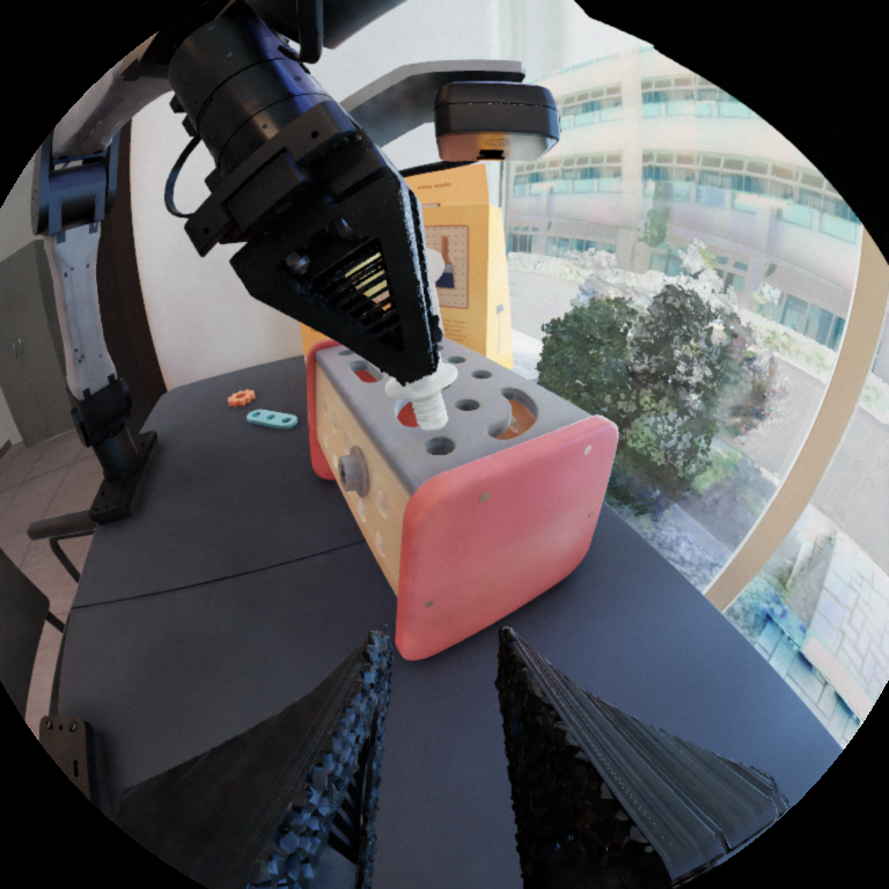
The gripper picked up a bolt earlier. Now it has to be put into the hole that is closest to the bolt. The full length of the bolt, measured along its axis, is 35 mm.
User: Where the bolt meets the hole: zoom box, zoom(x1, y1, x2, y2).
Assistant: zoom(380, 370, 510, 500)
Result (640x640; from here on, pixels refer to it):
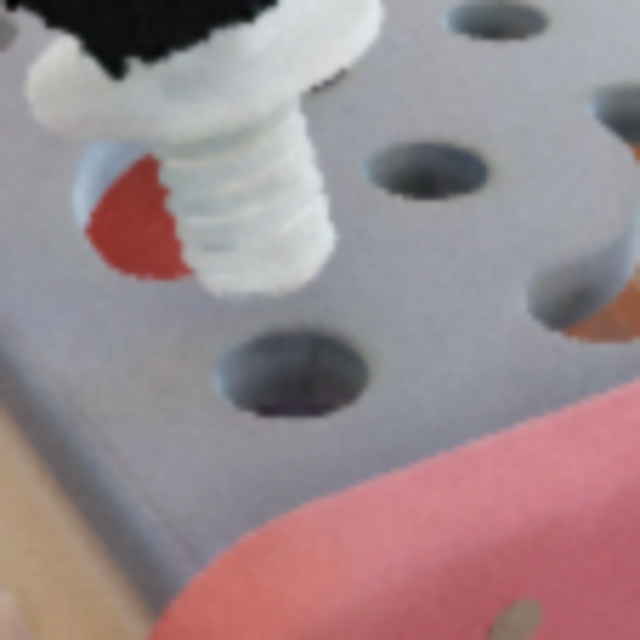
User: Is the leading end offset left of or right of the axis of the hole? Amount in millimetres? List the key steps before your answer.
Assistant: Leading end at [269, 270], hole at [292, 372]
Gap along the axis ≈ 10.4 mm
Pushed straight in, it lands at [269, 358]
Its miss has a component of 23.0 px left
Scale that way ≈ 9.78 px/mm
Offset = 23.0 / 9.78 = 2.4 mm
Answer: 2.4 mm left
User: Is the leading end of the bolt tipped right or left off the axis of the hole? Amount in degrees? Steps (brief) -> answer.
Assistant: Leading end at [269, 270]
20 mm back along its center line: [217, 88]
If it were straight, that would be at [268, 85]
The difference has a component of 51.2 px left
At about 10.64 px/mm, that's 51.2 / 10.64 = 4.8 mm
Its top leans asin(4.8 / 20) = 14° that way, so its leading end points right
Answer: 14° right
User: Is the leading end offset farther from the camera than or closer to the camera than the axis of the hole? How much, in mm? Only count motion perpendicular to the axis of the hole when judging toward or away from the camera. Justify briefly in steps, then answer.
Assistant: Leading end at [269, 270], hole at [292, 372]
Gap along the axis ≈ 10.4 mm
Pushed straight in, it lands at [269, 358]
Its miss has a component of 13.5 px farther from the camera
Scale that way ≈ 5.5 px/mm
Offset = 13.5 / 5.5 = 2.5 mm
Answer: 2.5 mm farther
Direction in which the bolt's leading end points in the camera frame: [0.23, 0.83, 0.51]
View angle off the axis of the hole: 56°
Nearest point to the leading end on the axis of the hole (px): [293, 283]
